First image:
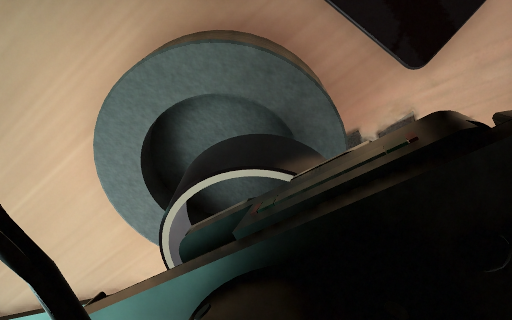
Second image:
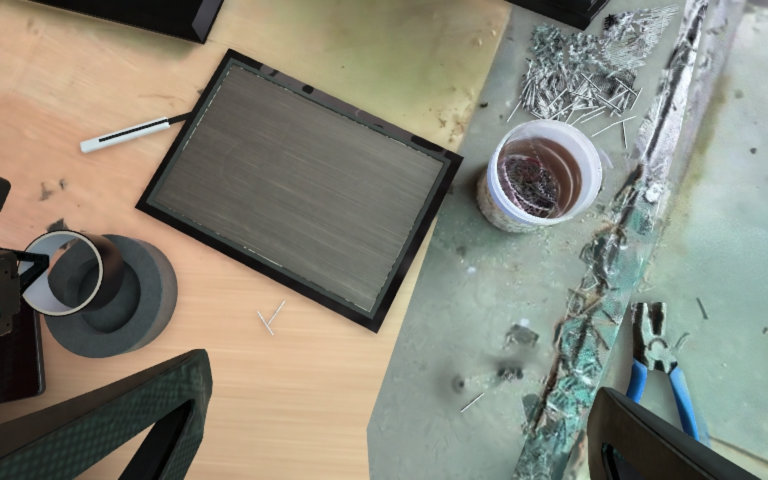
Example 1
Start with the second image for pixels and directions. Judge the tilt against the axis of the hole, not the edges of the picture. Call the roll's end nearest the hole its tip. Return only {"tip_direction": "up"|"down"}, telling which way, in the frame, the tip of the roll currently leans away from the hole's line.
{"tip_direction": "up"}

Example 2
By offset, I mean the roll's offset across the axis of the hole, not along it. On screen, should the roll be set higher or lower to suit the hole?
lower

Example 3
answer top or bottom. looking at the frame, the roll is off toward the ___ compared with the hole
top

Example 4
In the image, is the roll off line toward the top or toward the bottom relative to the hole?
Toward the top

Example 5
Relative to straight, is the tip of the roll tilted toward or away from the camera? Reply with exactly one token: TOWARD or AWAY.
AWAY

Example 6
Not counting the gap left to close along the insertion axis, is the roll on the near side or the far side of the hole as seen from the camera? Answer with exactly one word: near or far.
far

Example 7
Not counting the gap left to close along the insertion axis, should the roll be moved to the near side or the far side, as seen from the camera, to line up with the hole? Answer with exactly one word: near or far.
near

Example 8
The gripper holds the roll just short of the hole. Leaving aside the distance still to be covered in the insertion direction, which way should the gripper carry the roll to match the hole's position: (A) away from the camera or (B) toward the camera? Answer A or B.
B
